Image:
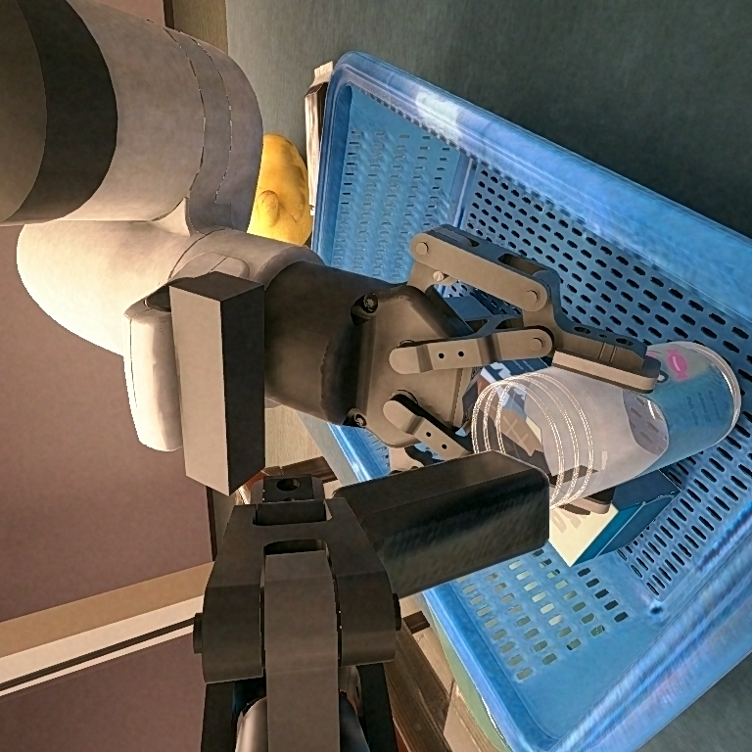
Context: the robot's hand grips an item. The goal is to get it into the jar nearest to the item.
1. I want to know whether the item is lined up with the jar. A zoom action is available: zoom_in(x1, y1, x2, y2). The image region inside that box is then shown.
zoom_in(342, 340, 752, 750)
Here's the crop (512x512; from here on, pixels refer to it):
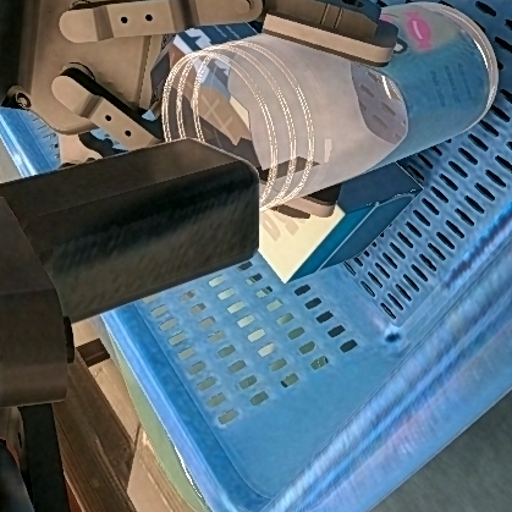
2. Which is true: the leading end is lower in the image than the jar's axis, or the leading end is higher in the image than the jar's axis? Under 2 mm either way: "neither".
Lower
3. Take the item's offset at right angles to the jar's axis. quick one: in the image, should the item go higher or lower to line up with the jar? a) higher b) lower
a
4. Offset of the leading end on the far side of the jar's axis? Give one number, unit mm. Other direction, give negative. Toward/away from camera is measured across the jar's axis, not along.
-0.9
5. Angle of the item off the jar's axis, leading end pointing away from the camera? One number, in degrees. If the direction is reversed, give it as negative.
0
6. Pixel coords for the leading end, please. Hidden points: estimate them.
[226, 192]
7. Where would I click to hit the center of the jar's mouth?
[212, 133]
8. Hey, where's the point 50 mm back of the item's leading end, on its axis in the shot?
[83, 236]
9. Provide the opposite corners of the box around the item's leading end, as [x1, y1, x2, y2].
[193, 136, 263, 254]
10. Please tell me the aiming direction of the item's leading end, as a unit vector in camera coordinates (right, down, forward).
[0.89, -0.14, 0.43]
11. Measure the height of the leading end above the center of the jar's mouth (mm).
2.3 mm
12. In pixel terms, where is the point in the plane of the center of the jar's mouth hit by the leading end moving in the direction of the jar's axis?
[232, 190]
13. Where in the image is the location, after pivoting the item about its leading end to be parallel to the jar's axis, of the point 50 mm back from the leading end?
[82, 236]
